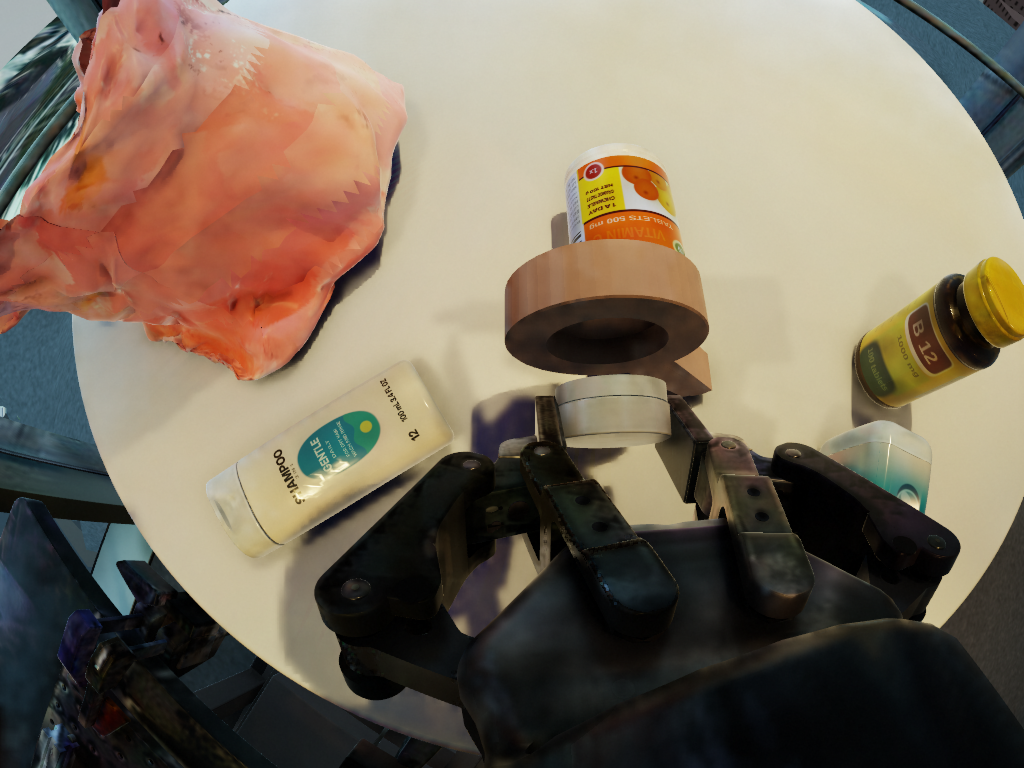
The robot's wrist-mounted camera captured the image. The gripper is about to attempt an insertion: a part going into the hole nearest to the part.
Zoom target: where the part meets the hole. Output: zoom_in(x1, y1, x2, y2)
zoom_in(480, 270, 730, 520)
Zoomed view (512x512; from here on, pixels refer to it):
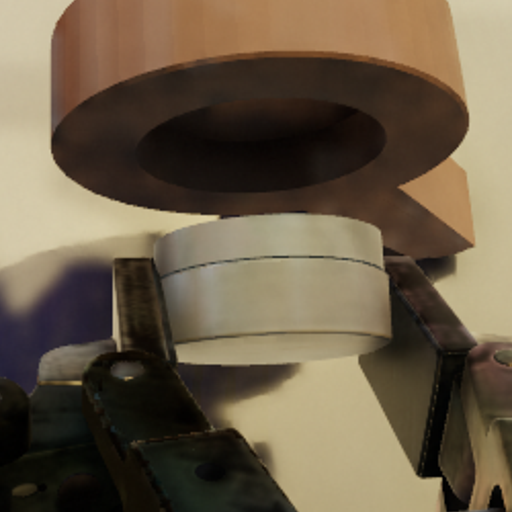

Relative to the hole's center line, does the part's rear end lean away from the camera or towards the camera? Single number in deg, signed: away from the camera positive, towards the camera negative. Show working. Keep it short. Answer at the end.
If it were straight, the part would be seen about 74° from end-on
It's seen about 77° from end-on
Its rear end leans 77 - 74 = 3° away from the camera, so its leading end points towards the camera
Answer: 3
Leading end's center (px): [267, 243]
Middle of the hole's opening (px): [261, 150]
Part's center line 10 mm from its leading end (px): [270, 303]
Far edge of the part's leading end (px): [269, 267]
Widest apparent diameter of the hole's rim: 251 px
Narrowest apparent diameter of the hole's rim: 94 px
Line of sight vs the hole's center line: 68°
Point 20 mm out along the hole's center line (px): [269, 264]
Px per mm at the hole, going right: 5.8
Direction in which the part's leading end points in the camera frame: [-0.01, -0.97, 0.24]

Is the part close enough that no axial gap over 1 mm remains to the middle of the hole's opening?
No
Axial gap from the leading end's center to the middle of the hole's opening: 16.4 mm
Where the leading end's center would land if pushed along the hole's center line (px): [260, 151]
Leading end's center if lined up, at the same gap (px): [268, 243]
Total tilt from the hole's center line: 3°
